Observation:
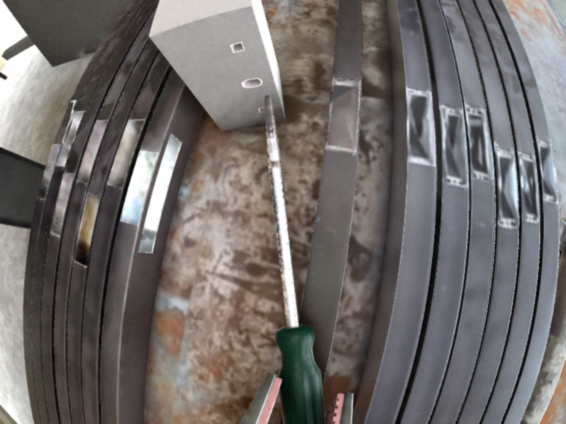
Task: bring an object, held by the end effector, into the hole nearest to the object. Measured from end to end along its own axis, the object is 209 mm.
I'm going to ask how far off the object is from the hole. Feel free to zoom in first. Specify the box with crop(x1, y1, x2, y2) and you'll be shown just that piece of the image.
crop(220, 50, 320, 150)
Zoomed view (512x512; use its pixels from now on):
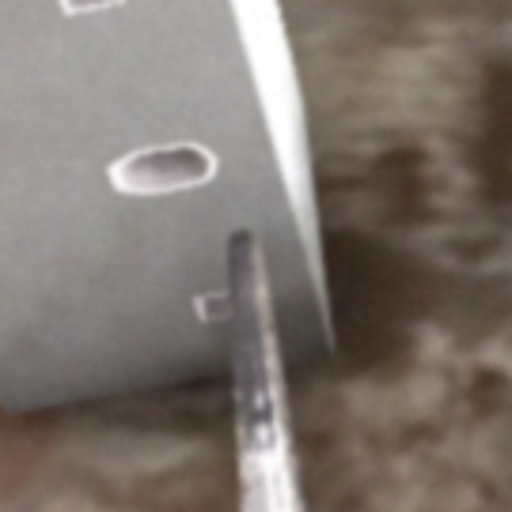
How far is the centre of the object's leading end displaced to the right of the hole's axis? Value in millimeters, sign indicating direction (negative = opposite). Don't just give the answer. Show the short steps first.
Leading end at (242, 231), hole at (163, 169)
Gap along the axis ≈ 8.5 mm
Pushed straight in, it lands at (237, 174)
Its miss has a component of 72.7 px to the right
Scale that way ≈ 8.74 px/mm
Offset = 72.7 / 8.74 = 8.3 mm
Answer: 8.3
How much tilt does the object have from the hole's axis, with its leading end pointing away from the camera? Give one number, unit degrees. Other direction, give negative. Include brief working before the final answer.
If it were straight, the object would be seen about 54° from end-on
It's seen about 53° from end-on
Its back end leans 54 - 53 = 1° nearer to the camera, so its leading end points further from the camera
Answer: 1
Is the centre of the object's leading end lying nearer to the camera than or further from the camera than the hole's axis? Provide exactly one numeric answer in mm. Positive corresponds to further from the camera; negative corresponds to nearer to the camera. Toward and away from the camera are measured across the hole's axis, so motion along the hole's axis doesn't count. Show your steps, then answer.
Leading end at (242, 231), hole at (163, 169)
Gap along the axis ≈ 8.5 mm
Pushed straight in, it lands at (237, 174)
Its miss has a component of 11.4 px further from the camera
Scale that way ≈ 5.19 px/mm
Offset = 11.4 / 5.19 = 2.2 mm
Answer: 2.2
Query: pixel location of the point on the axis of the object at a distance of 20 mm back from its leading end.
(258, 377)
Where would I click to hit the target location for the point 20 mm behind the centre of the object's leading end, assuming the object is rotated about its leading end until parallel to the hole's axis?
(256, 380)
